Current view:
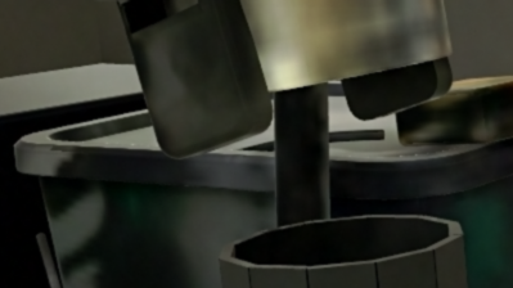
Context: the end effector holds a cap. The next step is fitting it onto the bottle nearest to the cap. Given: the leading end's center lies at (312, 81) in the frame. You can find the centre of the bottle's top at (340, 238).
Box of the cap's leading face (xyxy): [172, 54, 452, 108]
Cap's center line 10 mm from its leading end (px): (301, 24)
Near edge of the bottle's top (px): (343, 263)
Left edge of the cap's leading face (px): (172, 107)
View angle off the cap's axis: 89°
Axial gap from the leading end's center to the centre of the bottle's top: 28 mm
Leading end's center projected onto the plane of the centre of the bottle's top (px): (327, 238)
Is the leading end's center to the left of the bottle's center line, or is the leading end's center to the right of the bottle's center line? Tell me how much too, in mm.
2 mm left
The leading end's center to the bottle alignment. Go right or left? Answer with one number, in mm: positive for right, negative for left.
+2
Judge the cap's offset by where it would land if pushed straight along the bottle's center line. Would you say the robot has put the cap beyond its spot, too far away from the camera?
Yes
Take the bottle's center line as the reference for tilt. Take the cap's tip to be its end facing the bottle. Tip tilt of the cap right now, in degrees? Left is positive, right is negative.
-5°
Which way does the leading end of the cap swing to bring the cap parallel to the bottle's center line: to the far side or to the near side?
Far side
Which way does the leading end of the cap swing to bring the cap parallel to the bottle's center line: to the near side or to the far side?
Far side
